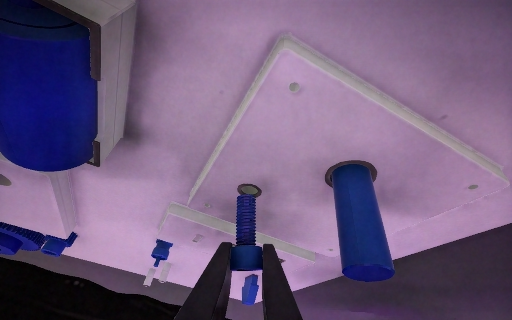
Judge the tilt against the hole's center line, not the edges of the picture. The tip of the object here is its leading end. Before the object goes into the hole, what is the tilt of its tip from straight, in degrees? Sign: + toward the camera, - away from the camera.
+14°
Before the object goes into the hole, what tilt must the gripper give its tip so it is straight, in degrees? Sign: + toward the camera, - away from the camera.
-14°
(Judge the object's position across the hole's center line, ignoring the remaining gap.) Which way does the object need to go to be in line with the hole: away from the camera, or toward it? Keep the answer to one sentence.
It needs to go away from the camera.
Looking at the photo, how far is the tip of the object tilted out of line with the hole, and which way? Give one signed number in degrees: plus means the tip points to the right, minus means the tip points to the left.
-10°
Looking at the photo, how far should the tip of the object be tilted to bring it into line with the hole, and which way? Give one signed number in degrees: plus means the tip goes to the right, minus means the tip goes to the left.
10°
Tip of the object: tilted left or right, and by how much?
Left by 10°
